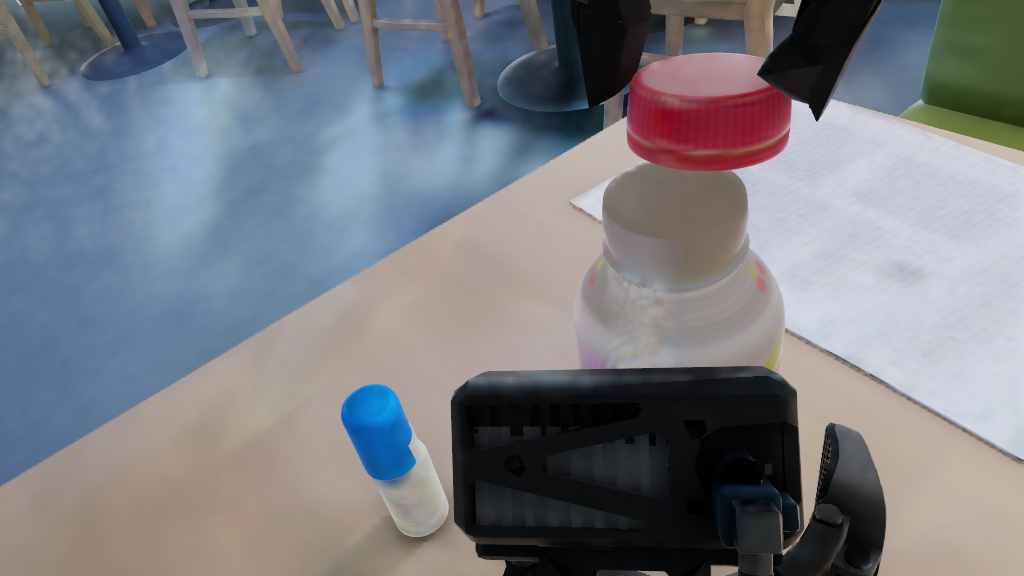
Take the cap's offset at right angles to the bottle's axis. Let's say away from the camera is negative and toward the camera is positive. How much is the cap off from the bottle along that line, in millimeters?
-12.3 mm
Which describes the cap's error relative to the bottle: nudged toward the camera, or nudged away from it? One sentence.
It's nudged away from the camera.
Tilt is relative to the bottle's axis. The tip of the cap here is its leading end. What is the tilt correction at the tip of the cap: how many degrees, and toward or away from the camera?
9° away from the camera
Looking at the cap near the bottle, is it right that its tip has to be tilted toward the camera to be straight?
No
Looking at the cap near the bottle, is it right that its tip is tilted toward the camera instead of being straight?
Yes
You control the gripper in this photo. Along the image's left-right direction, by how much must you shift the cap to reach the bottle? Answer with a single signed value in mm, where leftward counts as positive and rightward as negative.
+8.4 mm
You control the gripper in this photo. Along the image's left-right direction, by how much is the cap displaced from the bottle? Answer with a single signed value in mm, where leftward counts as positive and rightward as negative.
-8.4 mm
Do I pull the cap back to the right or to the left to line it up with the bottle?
left
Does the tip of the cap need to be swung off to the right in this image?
Yes.
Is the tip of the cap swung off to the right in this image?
No.
